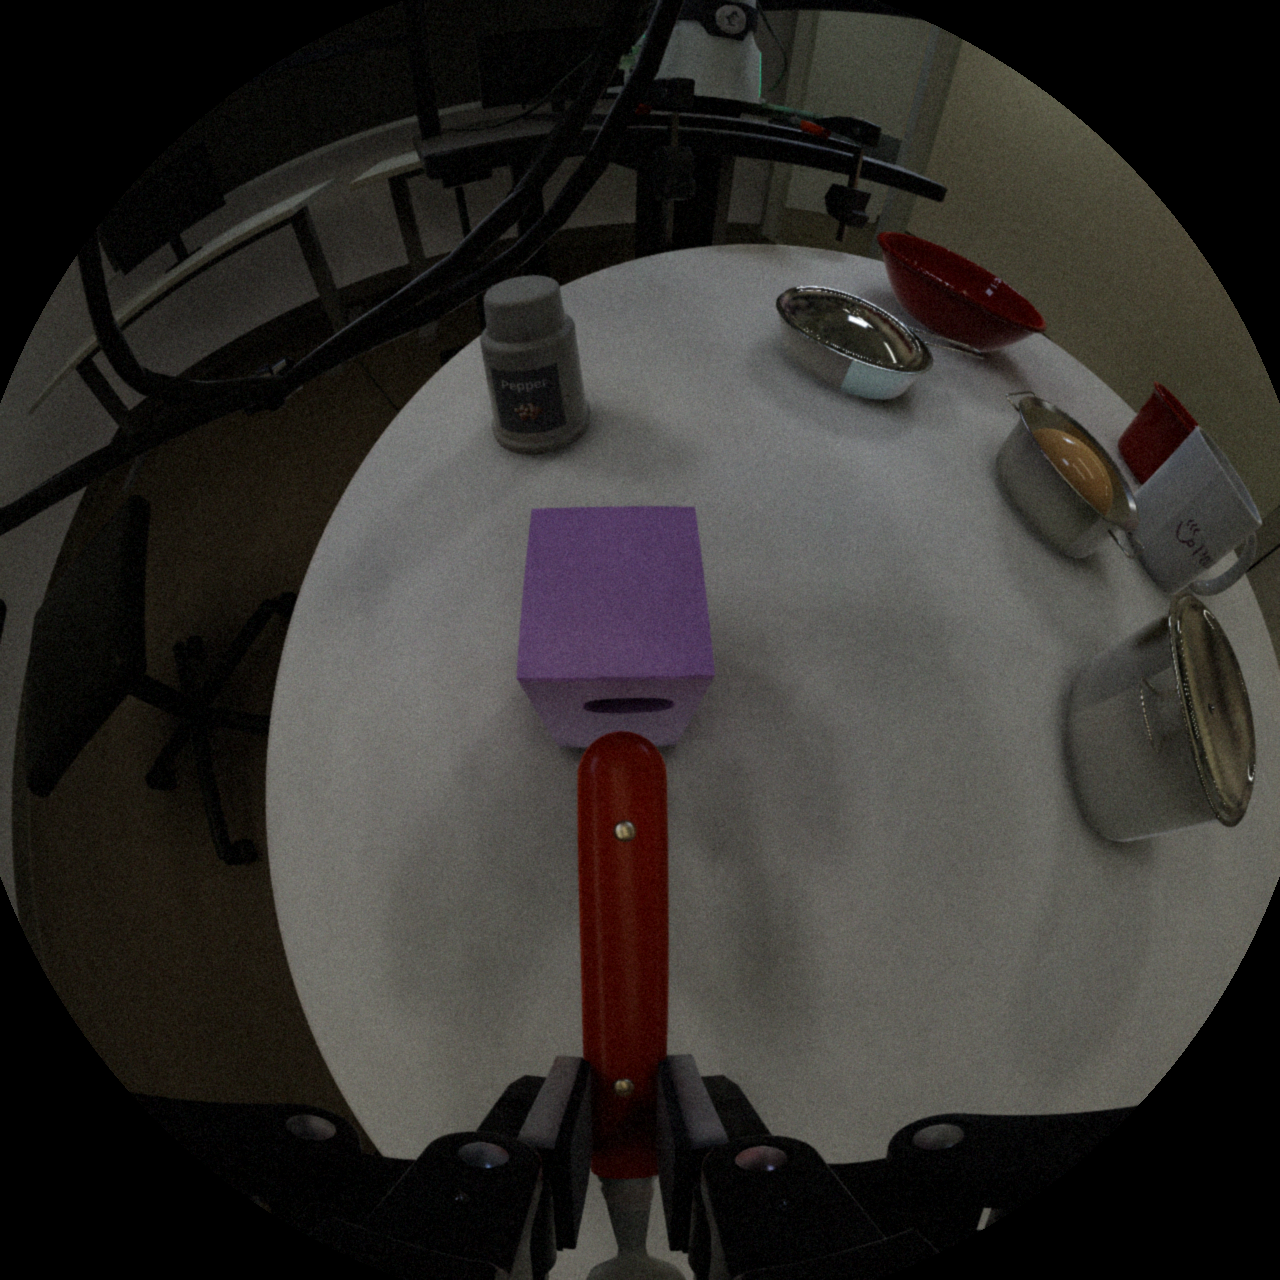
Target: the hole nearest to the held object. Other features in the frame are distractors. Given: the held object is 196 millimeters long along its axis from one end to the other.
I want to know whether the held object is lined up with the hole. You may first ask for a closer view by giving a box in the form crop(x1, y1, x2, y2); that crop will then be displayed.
crop(400, 520, 900, 1020)
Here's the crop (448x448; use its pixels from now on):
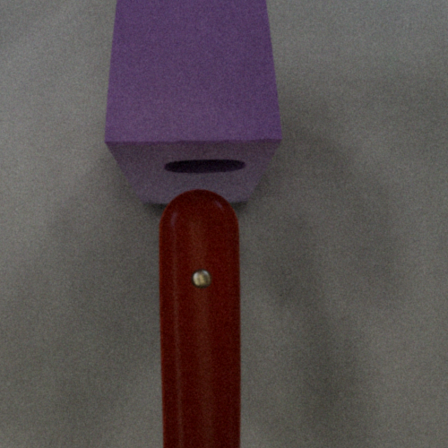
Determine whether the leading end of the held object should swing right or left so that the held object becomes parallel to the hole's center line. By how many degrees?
1 degree left
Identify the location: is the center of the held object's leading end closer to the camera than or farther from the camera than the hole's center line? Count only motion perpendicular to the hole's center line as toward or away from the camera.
Closer
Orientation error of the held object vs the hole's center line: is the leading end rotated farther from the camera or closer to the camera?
Farther
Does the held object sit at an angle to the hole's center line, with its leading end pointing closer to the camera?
No
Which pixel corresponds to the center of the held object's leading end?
x=198, y=190
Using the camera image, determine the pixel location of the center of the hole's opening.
x=204, y=166
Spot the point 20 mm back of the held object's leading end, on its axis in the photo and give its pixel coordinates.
x=200, y=280
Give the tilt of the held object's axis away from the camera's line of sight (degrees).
73
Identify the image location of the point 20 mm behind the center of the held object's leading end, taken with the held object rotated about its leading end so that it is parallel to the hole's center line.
x=201, y=280
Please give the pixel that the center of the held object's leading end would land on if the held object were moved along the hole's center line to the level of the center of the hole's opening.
x=197, y=160
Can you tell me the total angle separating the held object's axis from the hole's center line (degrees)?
4
